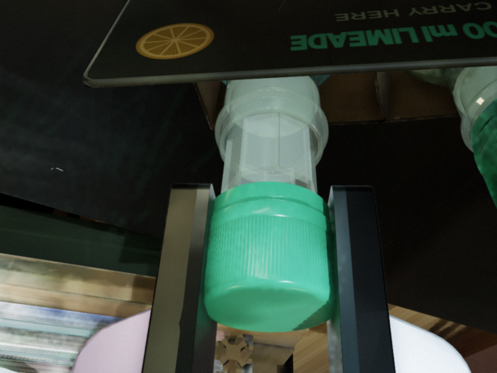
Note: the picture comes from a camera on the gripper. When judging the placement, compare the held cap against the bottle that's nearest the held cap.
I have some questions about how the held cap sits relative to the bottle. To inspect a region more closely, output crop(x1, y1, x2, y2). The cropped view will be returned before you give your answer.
crop(170, 93, 450, 373)
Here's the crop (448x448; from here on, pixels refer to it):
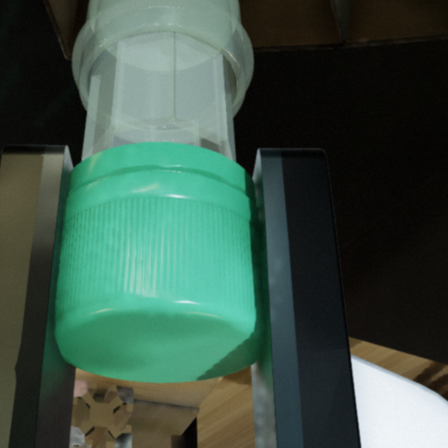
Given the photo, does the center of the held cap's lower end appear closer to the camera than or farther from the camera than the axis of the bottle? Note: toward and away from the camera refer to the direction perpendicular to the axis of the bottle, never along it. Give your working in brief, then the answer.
Leading end at (158,198), bottle at (159,170)
Gap along the axis ≈ 4.0 mm
Pushed straight on, it lands at (158,173)
Its miss has a component of 3.6 px farther from the camera
Scale that way ≈ 4.97 px/mm
Offset = 3.6 / 4.97 = 0.7 mm
Answer: Farther
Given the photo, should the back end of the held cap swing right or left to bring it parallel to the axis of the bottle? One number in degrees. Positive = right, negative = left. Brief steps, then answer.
Leading end at (158,198)
10 mm back along its center line: (157,270)
If it were straight, that would be at (156,266)
The difference has a component of 1.2 px right
At about 8.54 px/mm, that's 1.2 / 8.54 = 0.1 mm
Its back end leans asin(0.1 / 10) = 1° that way, so its leading end points left
Answer: -1
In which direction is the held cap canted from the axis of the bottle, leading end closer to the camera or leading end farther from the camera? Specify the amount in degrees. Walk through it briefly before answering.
Leading end at (158,198)
10 mm back along its center line: (157,270)
If it were straight, that would be at (156,266)
The difference has a component of 5.0 px farther from the camera
At about 4.61 px/mm, that's 5.0 / 4.61 = 1.1 mm
Its back end leans asin(1.1 / 10) = 6° that way, so its leading end points closer to the camera
Answer: 6 degrees closer
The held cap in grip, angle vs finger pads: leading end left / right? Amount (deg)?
1 degree left
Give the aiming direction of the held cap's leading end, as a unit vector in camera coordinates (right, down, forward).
[0.03, -0.81, 0.58]
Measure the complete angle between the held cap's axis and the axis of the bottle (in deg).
6
